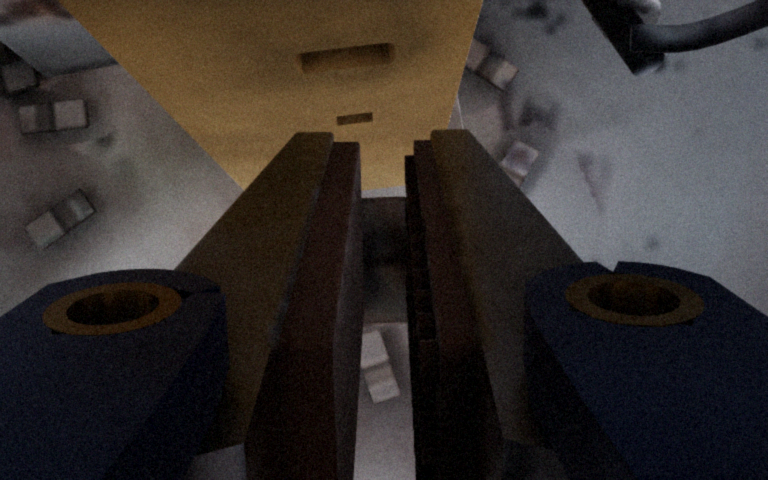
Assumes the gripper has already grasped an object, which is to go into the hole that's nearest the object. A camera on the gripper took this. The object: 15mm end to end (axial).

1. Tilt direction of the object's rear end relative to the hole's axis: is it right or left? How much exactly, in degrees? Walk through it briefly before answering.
Leading end at x=381, y=198
10 mm back along its center line: x=384, y=280
If it were straight, that would be at x=391, y=279
The difference has a component of 7.0 px left
At about 8.3 px/mm, that's 7.0 / 8.3 = 0.8 mm
Its rear end leans asin(0.8 / 10) = 5° that way, so its leading end points right
Answer: 5° left

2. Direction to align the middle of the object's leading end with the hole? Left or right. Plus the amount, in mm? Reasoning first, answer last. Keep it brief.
Leading end at x=381, y=198, hole at x=345, y=58
Gap along the axis ≈ 17.0 mm
Pushed straight in, it lands at x=364, y=64
Its miss has a component of 18.4 px right
Scale that way ≈ 8.18 px/mm
Offset = 18.4 / 8.18 = 2.2 mm
Answer: 2.2 mm left

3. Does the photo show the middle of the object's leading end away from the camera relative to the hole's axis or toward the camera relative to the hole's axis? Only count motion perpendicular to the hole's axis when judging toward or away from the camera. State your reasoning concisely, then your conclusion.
Leading end at x=381, y=198, hole at x=345, y=58
Gap along the axis ≈ 17.0 mm
Pushed straight in, it lands at x=364, y=64
Its miss has a component of 7.7 px away from the camera
Scale that way ≈ 2.6 px/mm
Offset = 7.7 / 2.6 = 3.0 mm
Answer: Away

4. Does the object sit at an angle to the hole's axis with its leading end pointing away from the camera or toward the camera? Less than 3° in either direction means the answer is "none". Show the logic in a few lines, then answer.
If it were straight, the object would be seen about 81° from end-on
It's seen about 80° from end-on
Its rear end leans 81 - 80 = 1° toward the camera, so its leading end points away from the camera
Answer: none
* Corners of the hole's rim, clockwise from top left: x=290, y=54, x=396, y=41, x=395, y=62, x=297, y=74
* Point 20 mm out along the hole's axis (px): x=365, y=221
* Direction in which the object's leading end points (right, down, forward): [-0.04, -0.99, 0.13]
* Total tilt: 5°
